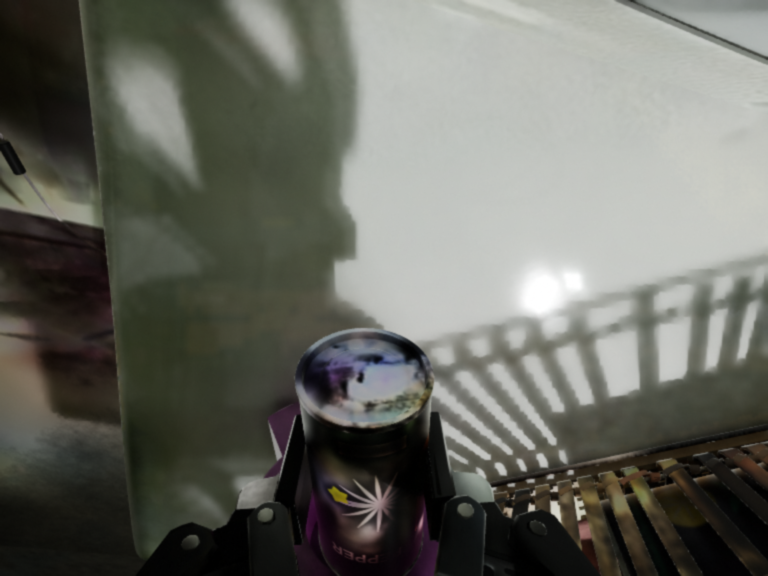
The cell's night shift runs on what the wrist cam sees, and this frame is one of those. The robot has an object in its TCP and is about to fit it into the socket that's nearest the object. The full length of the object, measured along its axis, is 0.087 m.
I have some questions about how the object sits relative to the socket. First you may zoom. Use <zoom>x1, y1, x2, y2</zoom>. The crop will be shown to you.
<zoom>310, 246, 640, 576</zoom>
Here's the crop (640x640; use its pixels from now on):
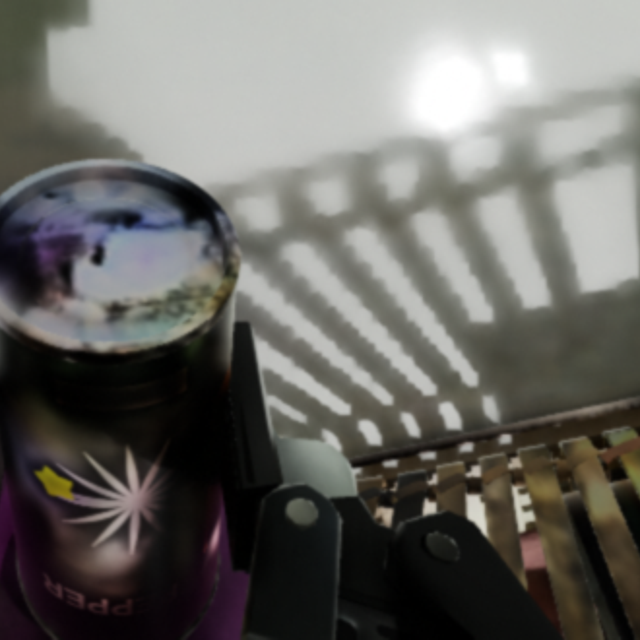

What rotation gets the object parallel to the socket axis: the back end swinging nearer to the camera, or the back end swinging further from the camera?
nearer

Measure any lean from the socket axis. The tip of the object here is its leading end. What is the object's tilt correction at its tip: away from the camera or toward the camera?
The tip needs 4° away from the camera.

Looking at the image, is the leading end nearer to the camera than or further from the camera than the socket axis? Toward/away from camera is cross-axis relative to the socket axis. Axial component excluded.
nearer

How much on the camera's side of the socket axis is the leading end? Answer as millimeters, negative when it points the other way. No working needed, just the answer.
7.2

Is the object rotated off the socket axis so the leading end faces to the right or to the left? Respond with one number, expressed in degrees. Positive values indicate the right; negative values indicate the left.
1

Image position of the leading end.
[118, 551]

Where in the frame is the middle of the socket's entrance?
[90, 531]

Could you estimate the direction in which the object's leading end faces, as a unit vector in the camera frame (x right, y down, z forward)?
[0.01, 0.83, 0.55]

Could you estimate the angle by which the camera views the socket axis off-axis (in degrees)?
26°

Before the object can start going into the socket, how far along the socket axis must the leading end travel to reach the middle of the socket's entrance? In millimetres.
5.3 mm

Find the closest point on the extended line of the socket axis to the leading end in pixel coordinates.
[89, 519]
